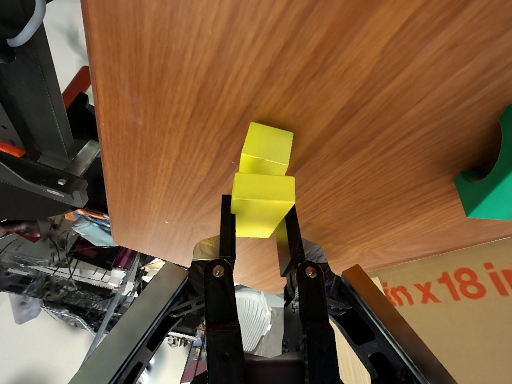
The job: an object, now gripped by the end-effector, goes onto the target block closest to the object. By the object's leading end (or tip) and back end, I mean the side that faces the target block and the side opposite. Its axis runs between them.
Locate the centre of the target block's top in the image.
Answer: [260, 175]
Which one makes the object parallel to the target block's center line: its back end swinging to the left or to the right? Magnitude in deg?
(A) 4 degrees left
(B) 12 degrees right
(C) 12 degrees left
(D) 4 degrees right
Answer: C
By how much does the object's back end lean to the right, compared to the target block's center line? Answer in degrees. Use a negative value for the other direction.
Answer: +12
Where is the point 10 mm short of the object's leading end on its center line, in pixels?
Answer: [255, 215]
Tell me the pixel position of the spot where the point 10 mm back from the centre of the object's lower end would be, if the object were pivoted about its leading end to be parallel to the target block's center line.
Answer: [252, 213]
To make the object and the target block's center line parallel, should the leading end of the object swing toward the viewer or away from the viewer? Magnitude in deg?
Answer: 8 degrees away
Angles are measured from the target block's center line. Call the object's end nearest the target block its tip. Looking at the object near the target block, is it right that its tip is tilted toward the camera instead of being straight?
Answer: Yes
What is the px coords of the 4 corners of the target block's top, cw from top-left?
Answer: [240, 153], [289, 166], [277, 193], [236, 183]
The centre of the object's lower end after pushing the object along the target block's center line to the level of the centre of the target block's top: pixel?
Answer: [261, 175]
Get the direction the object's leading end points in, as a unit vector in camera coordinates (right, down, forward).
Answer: [-0.01, -0.90, 0.43]
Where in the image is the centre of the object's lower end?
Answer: [255, 199]
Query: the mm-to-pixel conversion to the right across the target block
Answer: 1.6
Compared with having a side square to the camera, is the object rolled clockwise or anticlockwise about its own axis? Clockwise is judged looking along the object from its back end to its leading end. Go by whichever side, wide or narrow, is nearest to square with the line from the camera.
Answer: clockwise
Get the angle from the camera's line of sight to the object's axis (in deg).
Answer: 66
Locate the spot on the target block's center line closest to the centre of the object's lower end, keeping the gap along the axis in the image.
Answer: [255, 199]
